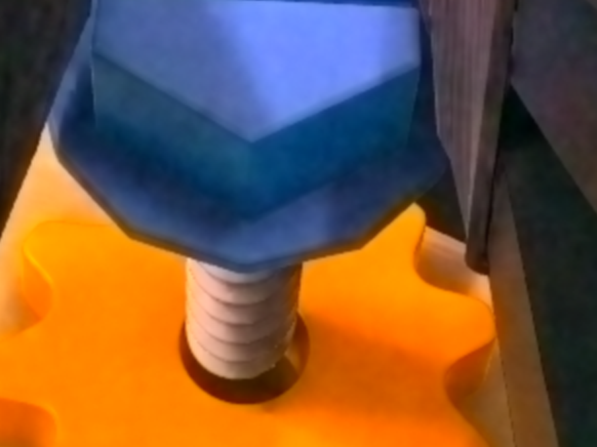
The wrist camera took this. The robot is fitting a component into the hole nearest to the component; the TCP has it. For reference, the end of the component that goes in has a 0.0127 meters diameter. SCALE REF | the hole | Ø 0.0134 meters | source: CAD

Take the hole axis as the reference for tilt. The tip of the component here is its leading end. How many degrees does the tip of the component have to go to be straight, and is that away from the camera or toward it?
10°, toward the camera
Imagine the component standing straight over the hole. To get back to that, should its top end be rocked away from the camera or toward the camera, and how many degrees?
Away from the camera, 10 degrees.
